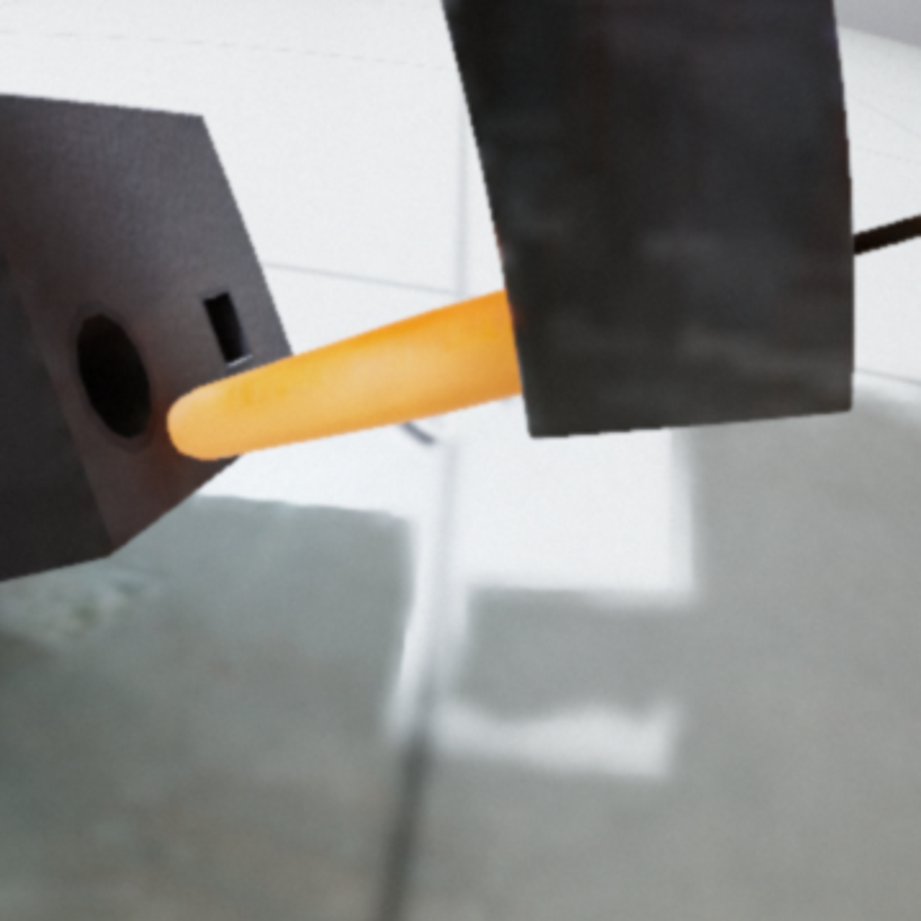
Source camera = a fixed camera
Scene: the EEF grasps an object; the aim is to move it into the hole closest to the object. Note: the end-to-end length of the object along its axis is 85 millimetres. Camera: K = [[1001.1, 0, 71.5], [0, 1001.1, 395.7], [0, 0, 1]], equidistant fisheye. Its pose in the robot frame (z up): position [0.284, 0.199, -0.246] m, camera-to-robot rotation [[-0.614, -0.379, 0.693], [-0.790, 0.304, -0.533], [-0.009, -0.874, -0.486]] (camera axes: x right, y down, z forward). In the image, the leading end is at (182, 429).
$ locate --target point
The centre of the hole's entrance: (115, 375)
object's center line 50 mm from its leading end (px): (703, 287)
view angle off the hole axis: 61°
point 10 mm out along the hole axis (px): (209, 342)
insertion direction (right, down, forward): [-0.80, 0.28, 0.53]
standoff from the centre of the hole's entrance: 1.4 mm
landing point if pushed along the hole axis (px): (169, 433)
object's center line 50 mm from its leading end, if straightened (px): (694, 263)
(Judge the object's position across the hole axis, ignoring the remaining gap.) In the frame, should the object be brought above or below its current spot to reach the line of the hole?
Above
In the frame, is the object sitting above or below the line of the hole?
Below
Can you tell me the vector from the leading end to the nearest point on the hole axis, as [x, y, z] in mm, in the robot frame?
[1.7, 5.5, 7.5]
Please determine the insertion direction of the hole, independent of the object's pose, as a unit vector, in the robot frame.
[0.75, 0.44, -0.50]
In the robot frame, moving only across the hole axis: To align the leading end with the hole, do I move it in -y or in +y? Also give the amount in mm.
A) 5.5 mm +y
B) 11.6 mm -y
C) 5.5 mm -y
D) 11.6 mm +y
A
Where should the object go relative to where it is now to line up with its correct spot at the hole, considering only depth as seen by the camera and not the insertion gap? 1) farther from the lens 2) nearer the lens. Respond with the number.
2
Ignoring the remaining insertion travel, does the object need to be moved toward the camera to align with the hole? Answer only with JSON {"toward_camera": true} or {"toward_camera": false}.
{"toward_camera": true}
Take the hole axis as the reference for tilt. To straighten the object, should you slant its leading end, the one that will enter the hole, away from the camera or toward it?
toward
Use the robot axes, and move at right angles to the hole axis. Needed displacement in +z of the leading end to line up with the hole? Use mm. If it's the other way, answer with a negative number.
7.5
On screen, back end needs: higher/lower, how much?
Higher, 2°
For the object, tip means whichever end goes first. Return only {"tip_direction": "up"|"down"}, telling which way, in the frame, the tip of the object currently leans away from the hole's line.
{"tip_direction": "up"}
